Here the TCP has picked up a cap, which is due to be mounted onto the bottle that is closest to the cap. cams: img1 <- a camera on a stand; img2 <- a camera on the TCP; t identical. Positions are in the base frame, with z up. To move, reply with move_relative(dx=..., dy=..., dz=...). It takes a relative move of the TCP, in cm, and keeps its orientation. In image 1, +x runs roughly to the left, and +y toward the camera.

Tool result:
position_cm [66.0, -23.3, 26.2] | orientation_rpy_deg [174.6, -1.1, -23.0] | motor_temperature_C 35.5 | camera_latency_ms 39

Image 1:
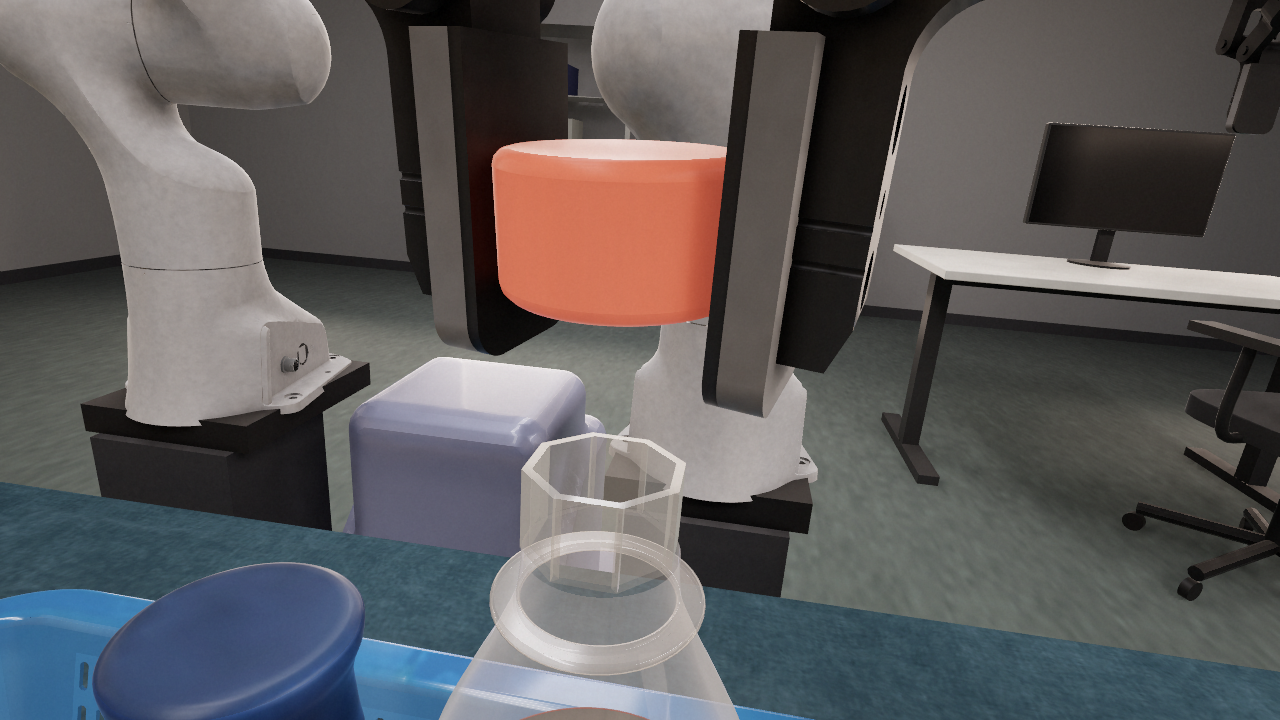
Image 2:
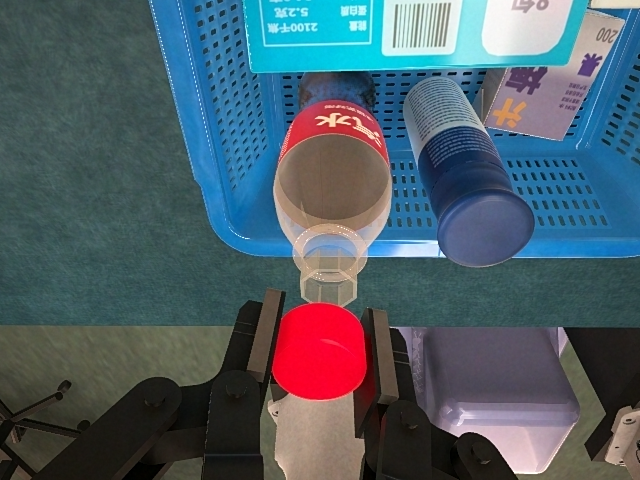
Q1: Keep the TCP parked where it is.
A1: move_relative(dx=0.0, dy=0.0, dz=0.0)
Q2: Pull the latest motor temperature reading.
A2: 35.5 C
